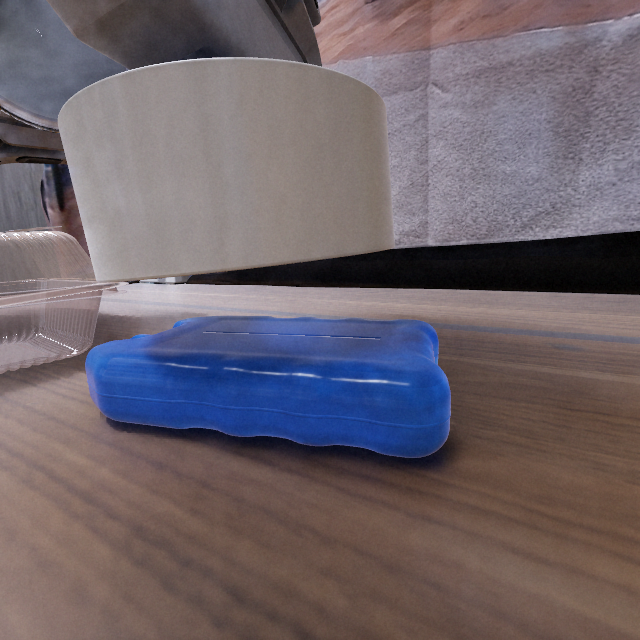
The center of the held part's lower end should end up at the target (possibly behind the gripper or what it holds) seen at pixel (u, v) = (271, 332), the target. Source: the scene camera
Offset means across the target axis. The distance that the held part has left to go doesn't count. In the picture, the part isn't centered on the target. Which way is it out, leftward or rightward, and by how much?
Leftward, 4.5 mm

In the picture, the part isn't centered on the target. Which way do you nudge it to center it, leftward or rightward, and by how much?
Rightward, 4.5 mm

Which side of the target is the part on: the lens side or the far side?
the far side

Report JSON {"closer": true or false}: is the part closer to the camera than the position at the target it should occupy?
{"closer": false}

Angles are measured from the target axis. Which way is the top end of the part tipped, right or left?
It's tipped left.

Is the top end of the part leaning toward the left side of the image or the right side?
Left side
